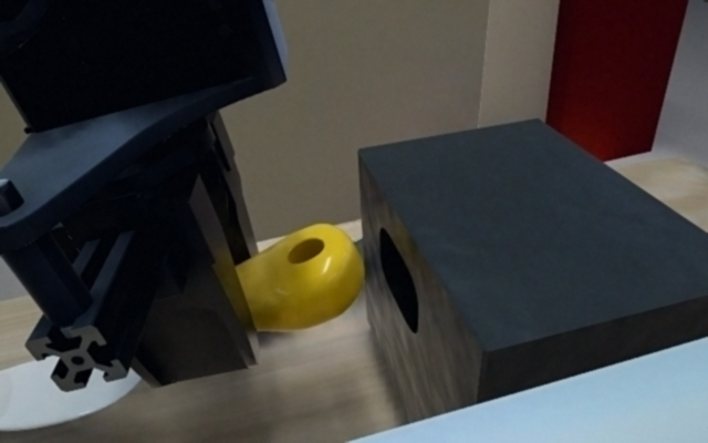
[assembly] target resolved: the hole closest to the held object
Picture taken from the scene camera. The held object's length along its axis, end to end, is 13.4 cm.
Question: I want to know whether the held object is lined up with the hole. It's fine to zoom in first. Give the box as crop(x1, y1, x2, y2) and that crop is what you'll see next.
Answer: crop(220, 100, 500, 380)
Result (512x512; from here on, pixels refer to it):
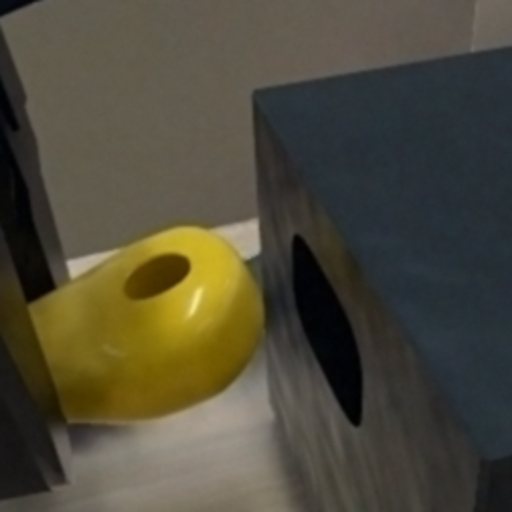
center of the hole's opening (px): (324, 326)
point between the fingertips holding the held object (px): (2, 412)
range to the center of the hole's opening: 12.8 cm
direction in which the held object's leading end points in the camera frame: [0.92, -0.37, -0.13]
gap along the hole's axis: 7.4 mm
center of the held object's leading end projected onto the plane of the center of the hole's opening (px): (306, 272)
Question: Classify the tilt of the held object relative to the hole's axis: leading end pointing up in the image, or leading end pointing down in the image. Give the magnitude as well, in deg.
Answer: up, 9 deg
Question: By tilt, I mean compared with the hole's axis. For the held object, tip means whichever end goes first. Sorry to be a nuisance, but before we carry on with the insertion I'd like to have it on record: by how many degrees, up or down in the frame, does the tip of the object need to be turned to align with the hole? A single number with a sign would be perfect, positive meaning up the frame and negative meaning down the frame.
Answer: -9°
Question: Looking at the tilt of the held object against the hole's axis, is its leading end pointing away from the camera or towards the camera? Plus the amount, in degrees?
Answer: towards, 19 deg
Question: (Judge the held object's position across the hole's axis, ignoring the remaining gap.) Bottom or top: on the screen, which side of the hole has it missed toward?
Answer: top
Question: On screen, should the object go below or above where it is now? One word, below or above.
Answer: below
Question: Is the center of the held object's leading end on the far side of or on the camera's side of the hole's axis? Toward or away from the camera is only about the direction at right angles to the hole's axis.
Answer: far side
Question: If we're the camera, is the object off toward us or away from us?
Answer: away from us
